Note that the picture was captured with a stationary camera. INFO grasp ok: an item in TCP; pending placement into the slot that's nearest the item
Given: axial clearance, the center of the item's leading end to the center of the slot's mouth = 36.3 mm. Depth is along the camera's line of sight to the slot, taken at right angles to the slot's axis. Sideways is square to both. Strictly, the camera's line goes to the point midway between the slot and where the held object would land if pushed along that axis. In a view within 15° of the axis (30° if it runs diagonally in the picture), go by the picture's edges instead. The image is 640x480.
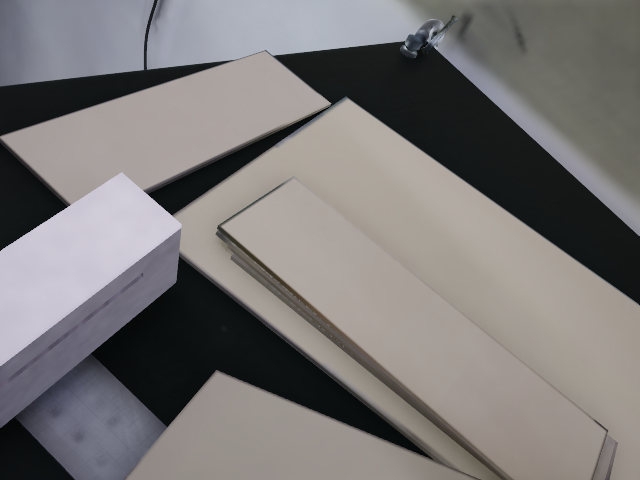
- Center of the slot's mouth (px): (65, 335)
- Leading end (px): (156, 442)
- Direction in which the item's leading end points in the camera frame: [-0.89, -0.26, 0.37]
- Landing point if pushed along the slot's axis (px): (57, 346)
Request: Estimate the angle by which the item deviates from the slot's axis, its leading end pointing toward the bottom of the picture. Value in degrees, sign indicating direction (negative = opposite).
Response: +15
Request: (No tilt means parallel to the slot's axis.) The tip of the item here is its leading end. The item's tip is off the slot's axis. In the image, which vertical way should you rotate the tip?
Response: Up
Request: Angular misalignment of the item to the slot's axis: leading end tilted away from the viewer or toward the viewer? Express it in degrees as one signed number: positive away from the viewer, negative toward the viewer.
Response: +20
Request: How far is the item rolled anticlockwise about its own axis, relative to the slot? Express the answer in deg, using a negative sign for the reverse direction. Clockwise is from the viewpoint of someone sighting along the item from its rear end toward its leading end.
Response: -11
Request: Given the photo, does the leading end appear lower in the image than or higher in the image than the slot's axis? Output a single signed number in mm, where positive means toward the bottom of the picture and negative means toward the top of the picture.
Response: +3.1
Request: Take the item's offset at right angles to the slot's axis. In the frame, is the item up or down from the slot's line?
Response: It's down from the line in the frame.
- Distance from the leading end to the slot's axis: 3.5 mm
